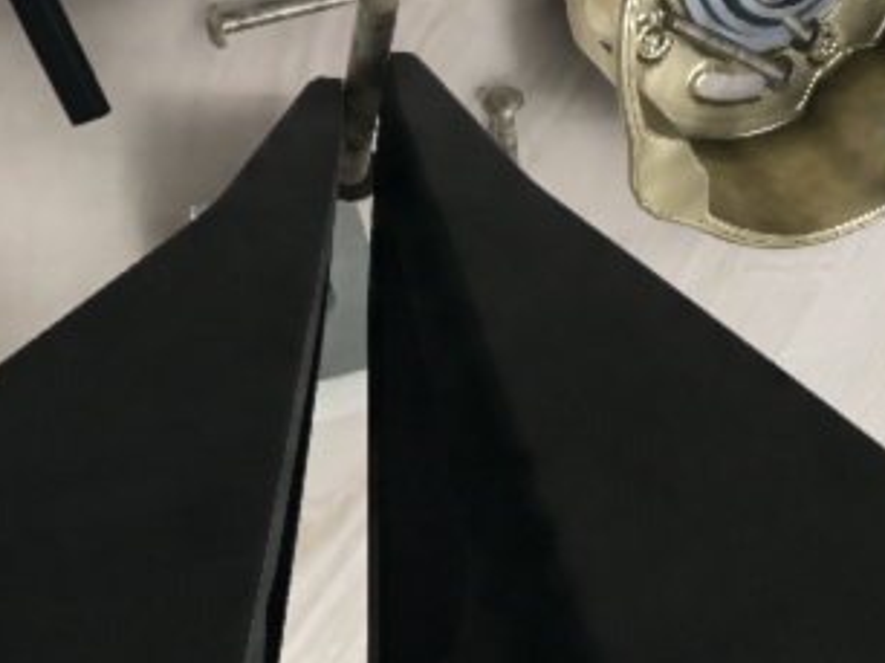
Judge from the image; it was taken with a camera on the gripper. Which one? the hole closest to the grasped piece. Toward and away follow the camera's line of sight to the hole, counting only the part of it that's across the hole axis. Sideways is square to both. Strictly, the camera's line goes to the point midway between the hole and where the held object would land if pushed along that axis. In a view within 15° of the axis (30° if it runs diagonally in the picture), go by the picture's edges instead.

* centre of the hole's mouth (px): [299, 298]
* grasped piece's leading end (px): [347, 181]
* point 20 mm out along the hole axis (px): [326, 246]
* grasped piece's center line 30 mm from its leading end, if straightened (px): [421, 30]
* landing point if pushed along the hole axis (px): [299, 278]

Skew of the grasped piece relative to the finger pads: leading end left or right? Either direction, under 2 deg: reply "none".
none

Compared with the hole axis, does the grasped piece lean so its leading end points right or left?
right

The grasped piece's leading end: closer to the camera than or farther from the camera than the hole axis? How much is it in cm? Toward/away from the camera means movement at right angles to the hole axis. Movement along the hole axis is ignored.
farther, 0.3 cm

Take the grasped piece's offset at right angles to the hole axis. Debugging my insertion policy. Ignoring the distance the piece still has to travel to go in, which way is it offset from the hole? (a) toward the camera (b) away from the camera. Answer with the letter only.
b
